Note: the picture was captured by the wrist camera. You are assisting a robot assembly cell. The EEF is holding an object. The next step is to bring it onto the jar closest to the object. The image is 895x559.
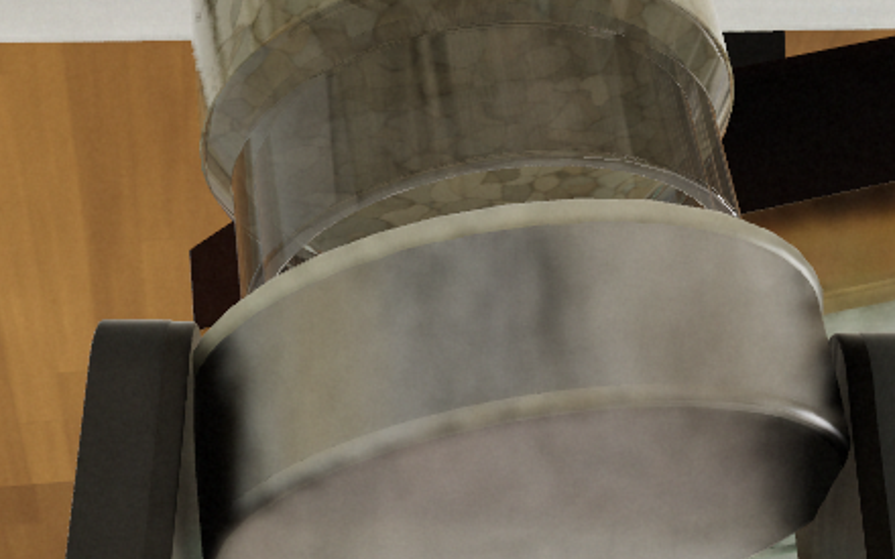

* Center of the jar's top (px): x=500, y=297
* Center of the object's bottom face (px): x=508, y=351
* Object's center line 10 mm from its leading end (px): x=529, y=482
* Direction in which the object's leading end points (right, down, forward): [-0.17, -0.86, 0.47]
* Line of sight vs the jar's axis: 61°

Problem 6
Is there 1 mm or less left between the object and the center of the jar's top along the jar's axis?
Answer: No
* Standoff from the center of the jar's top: 7.3 mm
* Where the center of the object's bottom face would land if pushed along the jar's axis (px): x=493, y=264

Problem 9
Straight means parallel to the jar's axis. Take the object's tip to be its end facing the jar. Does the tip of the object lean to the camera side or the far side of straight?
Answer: It leans to the camera side, by 3°.

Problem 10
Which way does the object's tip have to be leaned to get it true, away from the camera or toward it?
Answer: Away

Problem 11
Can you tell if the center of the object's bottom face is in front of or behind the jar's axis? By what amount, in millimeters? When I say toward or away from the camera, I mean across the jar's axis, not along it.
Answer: 5.1 mm in front
